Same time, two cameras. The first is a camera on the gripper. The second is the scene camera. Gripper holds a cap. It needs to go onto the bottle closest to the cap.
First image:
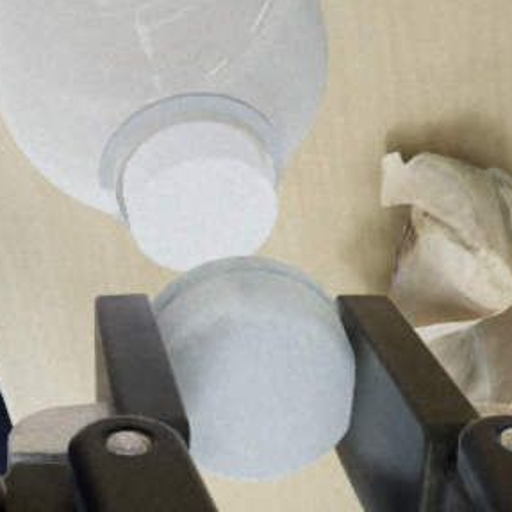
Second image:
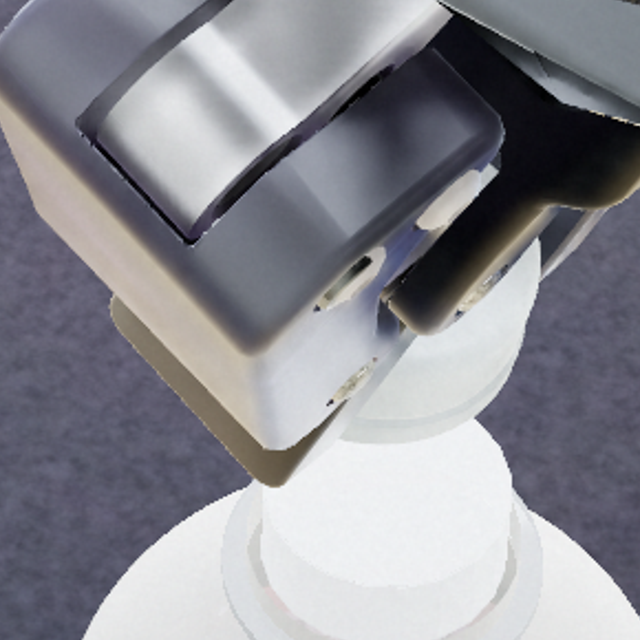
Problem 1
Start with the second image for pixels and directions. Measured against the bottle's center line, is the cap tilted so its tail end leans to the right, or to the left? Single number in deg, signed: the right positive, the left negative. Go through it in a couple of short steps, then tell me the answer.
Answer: Leading end at [359, 306]
10 mm back along its center line: [384, 242]
If it were straight, that would be at [363, 231]
The difference has a component of 21.6 px to the right
At about 11.85 px/mm, that's 21.6 / 11.85 = 1.8 mm
Its tail end leans asin(1.8 / 10) = 10° that way, so its leading end points to the left
Answer: +10
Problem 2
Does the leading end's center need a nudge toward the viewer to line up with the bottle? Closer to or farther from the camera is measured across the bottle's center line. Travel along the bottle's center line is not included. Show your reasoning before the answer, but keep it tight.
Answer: The second image: leading end at [359, 306], bottle at [387, 485]
The first image: leading end at [240, 345], bottle at [204, 217]
Let g be the gap along the axis, d the offset away from the second image's camera, and s the offset to the right in the second image
s ≈ -3.5 mm
In the second image it looks 15.1 mm out along the axis: 0.61 g + 0.79 d = 15.1
In the first image it looks -0.2 mm across the axis (right is positive): -0.93 d - 0.38 s = -0.2
Solving: g = 22.6 mm, d = 1.6 mm
Answer: yes
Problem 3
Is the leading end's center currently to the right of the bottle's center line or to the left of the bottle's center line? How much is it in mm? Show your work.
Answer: Leading end at [359, 306], bottle at [387, 485]
Gap along the axis ≈ 22.6 mm
Pushed straight on, it lands at [349, 467]
Its miss has a component of 39.1 px to the left
Scale that way ≈ 11.25 px/mm
Offset = 39.1 / 11.25 = 3.5 mm
Answer: 3.5 mm left
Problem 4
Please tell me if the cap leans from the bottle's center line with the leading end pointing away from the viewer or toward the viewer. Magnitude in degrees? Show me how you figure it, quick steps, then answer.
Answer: Leading end at [359, 306]
10 mm back along its center line: [384, 242]
If it were straight, that would be at [363, 231]
The difference has a component of 7.3 px toward the viewer
At about 9.05 px/mm, that's 7.3 / 9.05 = 0.8 mm
Its tail end leans asin(0.8 / 10) = 5° that way, so its leading end points away from the viewer
Answer: 5 degrees away
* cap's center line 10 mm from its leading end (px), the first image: [253, 391]
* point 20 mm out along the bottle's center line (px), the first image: [232, 312]
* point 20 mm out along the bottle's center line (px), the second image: [397, 343]
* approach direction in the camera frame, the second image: [-0.01, 0.67, 0.74]
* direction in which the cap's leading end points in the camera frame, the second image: [-0.19, 0.59, 0.79]
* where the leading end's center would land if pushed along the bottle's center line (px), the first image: [208, 236]
